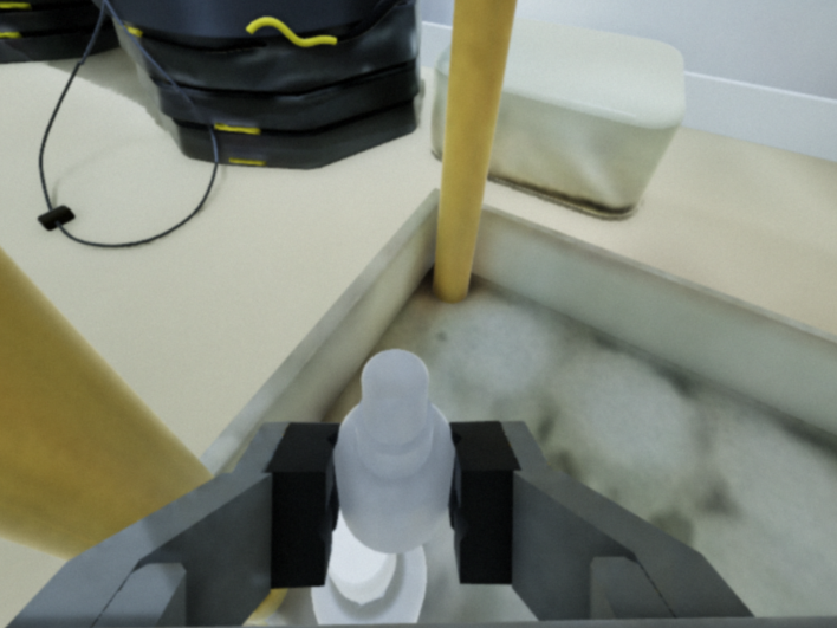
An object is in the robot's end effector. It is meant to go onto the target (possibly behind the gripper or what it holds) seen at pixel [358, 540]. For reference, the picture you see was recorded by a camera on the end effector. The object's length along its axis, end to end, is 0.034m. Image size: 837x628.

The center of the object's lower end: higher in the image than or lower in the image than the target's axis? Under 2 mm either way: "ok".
higher
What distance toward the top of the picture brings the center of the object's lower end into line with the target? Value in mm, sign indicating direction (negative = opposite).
-3
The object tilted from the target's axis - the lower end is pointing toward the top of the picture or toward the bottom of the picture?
down
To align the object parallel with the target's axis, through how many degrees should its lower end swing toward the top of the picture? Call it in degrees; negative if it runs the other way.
+11
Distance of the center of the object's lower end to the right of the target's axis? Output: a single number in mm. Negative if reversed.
+9
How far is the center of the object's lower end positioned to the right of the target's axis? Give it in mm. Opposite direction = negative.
+9
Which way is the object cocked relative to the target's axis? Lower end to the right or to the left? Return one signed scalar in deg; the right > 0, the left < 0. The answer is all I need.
0
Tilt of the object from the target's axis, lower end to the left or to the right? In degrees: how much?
0°
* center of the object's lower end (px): (394, 485)
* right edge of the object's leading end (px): (449, 485)
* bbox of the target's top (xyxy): [324, 499, 391, 586]
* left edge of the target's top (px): (324, 540)
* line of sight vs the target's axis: 10°
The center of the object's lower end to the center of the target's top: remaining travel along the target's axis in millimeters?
Unclear from nearly end-on: probably 22 to 36 mm. A side view would help.
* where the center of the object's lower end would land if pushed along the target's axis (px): (396, 522)
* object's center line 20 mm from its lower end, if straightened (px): (392, 449)
